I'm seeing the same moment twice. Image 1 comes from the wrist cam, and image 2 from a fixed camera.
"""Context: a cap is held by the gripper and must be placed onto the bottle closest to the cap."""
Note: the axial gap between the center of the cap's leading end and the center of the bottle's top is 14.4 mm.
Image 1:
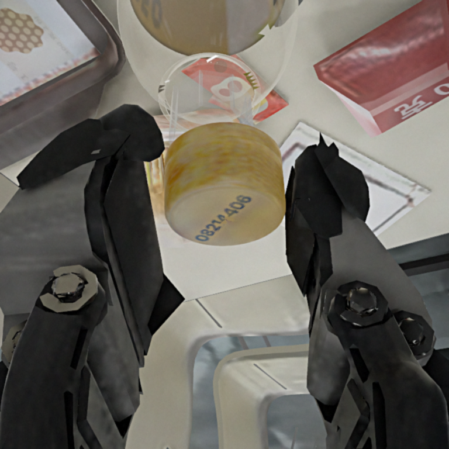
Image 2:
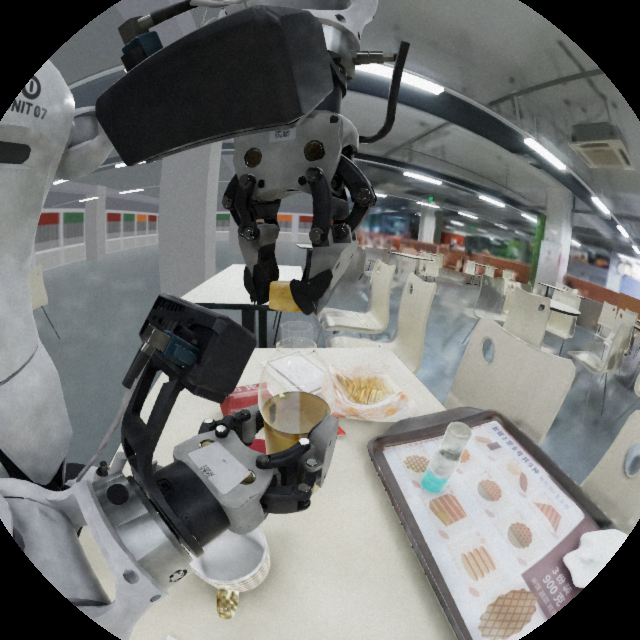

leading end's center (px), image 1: (223, 161)
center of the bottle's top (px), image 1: (210, 135)
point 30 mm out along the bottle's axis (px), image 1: (210, 222)
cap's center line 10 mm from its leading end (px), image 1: (224, 193)
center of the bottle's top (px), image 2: (296, 325)
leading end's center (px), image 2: (290, 307)
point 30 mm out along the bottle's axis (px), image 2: (297, 284)
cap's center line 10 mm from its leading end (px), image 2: (290, 293)
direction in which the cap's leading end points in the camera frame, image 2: [-0.07, 0.97, 0.24]
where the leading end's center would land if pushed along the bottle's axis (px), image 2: (289, 327)
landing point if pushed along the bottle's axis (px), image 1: (222, 122)

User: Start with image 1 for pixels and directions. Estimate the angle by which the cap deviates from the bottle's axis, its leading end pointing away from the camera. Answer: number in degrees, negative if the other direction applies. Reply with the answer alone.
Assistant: -5

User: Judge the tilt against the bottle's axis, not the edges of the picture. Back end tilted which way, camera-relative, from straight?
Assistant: Away from the camera.

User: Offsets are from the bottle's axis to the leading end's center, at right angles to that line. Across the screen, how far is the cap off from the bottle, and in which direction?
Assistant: 3 mm to the right

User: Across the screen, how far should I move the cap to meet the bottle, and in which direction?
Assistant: 3 mm to the left

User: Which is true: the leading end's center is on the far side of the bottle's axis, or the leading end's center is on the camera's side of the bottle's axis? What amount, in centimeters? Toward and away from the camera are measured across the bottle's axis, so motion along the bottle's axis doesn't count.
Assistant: 0.5 cm to the camera's side

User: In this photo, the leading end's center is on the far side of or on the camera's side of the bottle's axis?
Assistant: camera's side
